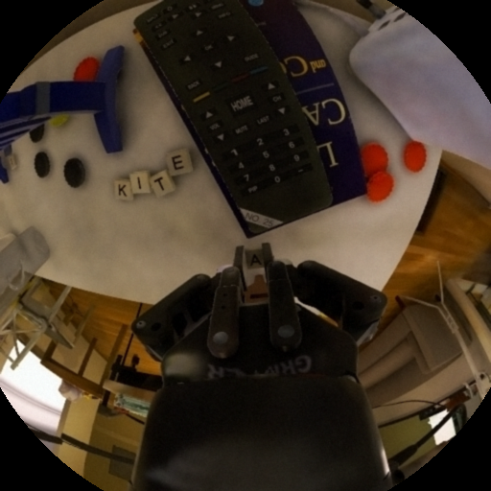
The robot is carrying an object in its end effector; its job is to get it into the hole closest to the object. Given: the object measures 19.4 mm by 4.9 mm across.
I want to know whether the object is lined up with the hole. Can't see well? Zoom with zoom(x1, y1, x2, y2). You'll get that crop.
zoom(210, 210, 310, 310)
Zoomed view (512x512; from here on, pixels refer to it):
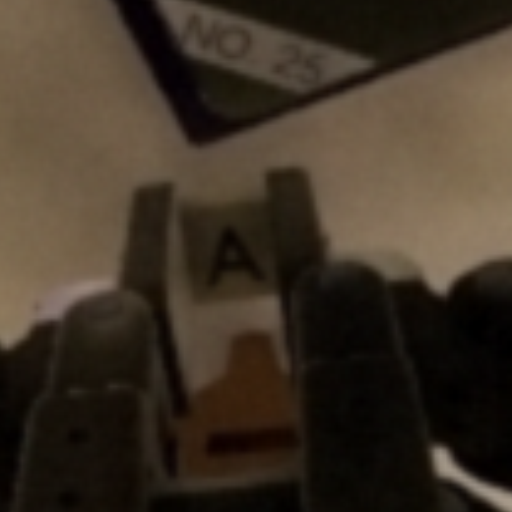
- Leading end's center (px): [238, 295]
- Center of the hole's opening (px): [257, 440]
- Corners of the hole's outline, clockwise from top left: [204, 434], [308, 424], [311, 446], [205, 456]
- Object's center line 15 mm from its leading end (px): [226, 220]
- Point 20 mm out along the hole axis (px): [247, 368]
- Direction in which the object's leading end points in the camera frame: [0.15, 0.88, 0.45]
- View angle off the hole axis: 41 degrees
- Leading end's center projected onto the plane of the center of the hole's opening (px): [255, 423]
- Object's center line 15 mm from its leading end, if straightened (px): [228, 226]

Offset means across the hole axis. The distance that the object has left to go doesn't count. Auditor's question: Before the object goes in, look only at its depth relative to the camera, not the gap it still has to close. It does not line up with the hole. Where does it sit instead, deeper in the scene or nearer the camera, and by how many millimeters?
Deeper in the scene, 4.4 mm

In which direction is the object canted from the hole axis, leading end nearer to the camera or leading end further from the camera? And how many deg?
Nearer, 7 degrees

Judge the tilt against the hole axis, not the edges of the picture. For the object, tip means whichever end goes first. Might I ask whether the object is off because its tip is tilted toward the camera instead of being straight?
Yes
